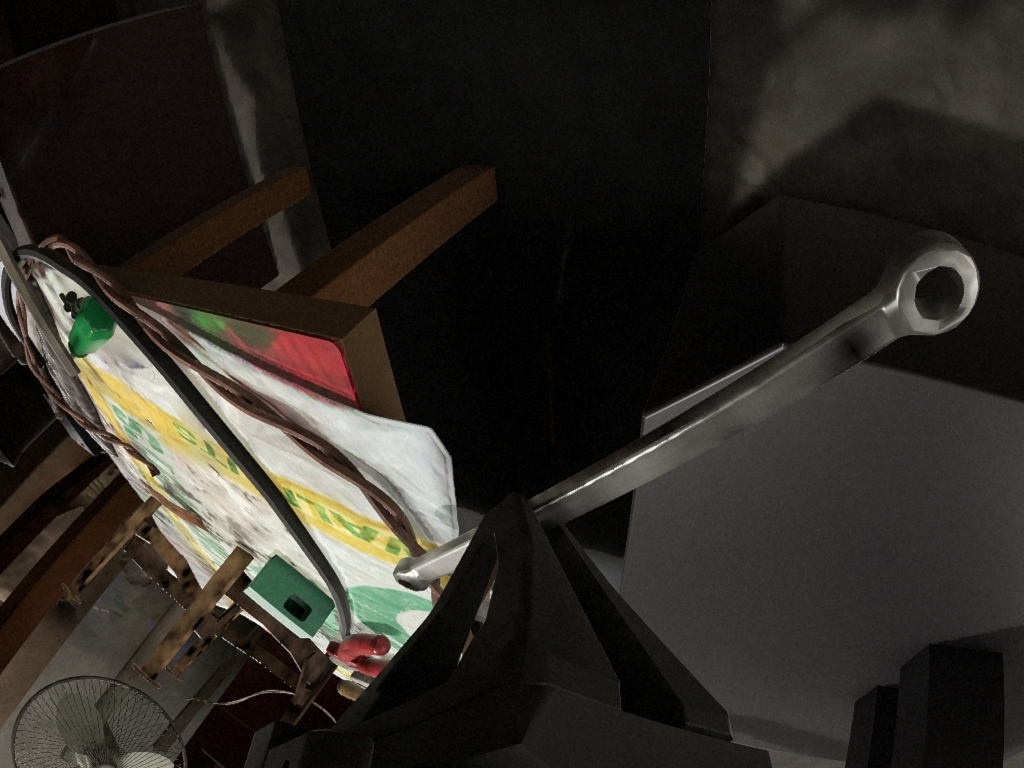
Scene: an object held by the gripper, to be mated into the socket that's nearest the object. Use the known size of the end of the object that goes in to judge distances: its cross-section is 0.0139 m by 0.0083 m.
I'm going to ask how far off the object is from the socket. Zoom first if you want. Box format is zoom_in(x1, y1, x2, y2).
zoom_in(270, 440, 540, 710)
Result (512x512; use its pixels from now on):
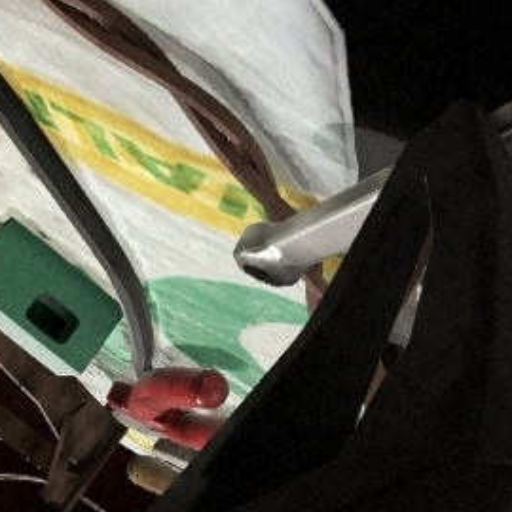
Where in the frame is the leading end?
(254, 262)
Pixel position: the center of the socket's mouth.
(52, 318)
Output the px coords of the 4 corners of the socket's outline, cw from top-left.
(42, 288), (82, 320), (62, 348), (22, 315)
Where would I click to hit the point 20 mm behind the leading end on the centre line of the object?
(304, 240)
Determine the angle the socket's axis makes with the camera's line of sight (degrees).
12
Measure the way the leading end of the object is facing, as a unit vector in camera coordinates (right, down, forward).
[-0.61, 0.49, 0.62]
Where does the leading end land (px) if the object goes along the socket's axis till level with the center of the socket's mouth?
(51, 318)
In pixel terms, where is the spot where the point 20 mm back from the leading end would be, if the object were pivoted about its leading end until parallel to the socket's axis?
(296, 249)
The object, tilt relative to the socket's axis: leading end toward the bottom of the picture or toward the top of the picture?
down
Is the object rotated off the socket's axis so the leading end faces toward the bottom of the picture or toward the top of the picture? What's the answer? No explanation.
down
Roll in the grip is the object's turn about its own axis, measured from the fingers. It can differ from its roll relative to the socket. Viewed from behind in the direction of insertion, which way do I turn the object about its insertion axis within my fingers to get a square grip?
Anticlockwise
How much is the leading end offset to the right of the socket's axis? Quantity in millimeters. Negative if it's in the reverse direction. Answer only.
0
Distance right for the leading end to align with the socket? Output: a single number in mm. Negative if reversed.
0
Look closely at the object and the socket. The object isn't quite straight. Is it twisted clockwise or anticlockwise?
anticlockwise
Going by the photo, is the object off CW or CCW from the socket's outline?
It's off 6° CCW.
